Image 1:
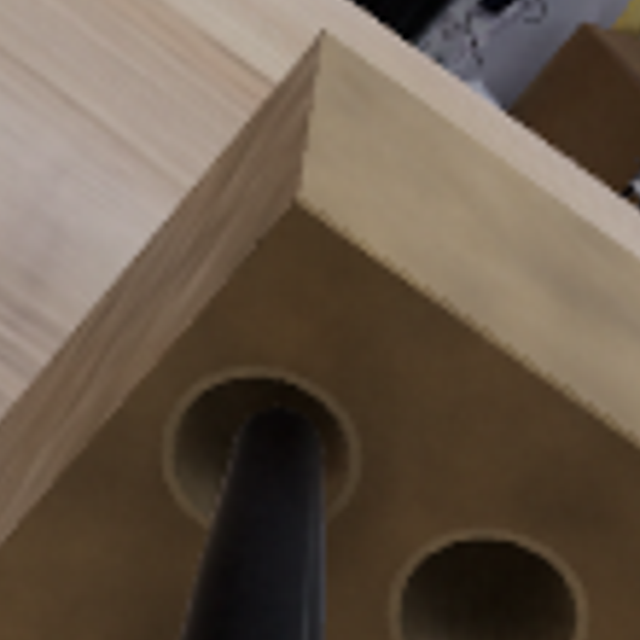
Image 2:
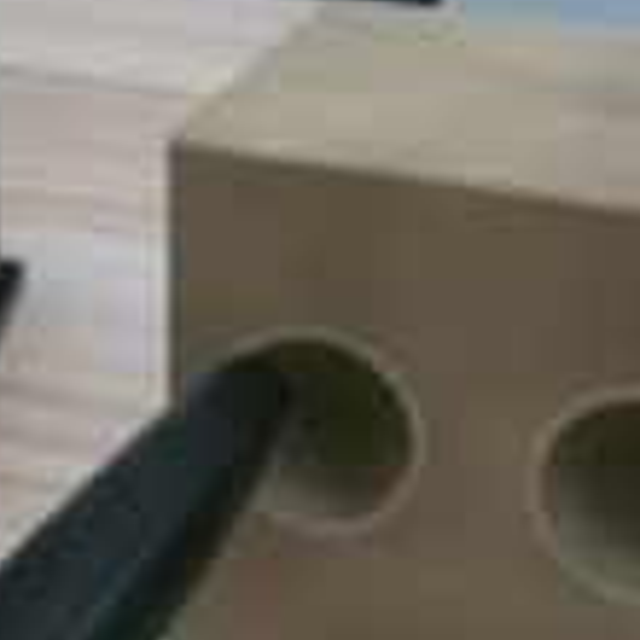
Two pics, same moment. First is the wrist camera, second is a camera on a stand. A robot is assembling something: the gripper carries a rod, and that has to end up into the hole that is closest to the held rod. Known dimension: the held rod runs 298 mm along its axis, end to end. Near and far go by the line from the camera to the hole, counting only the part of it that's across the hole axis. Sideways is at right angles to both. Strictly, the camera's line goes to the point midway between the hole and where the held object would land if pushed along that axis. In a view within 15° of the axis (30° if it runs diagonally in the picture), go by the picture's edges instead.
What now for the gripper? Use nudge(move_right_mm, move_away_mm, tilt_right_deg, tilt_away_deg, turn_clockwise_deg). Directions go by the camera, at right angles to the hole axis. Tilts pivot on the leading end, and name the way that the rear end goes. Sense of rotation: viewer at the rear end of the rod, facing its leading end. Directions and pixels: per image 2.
nudge(5.0, 4.6, 0, 0, 0)
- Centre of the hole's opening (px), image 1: x=258, y=456
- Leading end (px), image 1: x=279, y=434
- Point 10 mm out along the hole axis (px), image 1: x=248, y=523
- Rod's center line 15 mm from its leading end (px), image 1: x=265, y=540
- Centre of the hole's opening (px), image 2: x=313, y=433
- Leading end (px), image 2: x=262, y=389
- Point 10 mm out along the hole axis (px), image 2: x=268, y=495
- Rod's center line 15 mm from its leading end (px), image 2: x=184, y=486
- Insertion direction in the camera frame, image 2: [0.42, -0.43, 0.80]
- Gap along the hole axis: 6.3 mm
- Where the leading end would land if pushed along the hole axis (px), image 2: x=291, y=352
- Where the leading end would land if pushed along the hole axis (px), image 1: x=285, y=394
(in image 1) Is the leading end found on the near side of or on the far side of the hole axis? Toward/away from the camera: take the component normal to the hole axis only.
Near side
